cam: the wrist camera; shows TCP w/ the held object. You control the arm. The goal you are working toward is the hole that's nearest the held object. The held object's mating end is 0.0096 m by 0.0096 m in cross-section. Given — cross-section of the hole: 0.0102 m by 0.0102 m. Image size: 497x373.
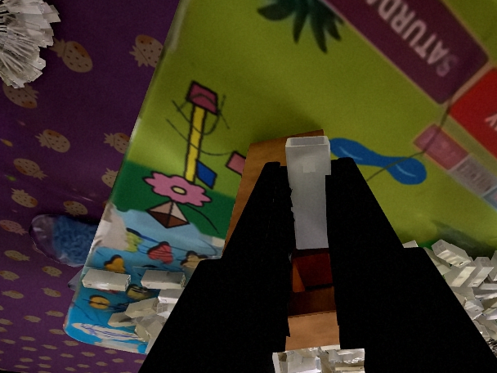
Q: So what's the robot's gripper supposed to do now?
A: Swing the held object's back end 12 deg left and 16 deg toward the camera, pivoting on its leading end. Shift the held object 3 mm left and 5 mm toward the camera. Then slide it straight in.
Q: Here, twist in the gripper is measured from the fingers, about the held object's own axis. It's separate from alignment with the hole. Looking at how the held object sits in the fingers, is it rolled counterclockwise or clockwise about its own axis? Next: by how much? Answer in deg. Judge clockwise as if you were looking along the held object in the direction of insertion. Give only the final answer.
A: 0 deg
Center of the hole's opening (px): [311, 271]
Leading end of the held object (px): [313, 238]
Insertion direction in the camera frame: [0.19, 0.75, 0.64]
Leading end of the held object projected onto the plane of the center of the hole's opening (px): [317, 252]
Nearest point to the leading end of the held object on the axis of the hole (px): [307, 258]
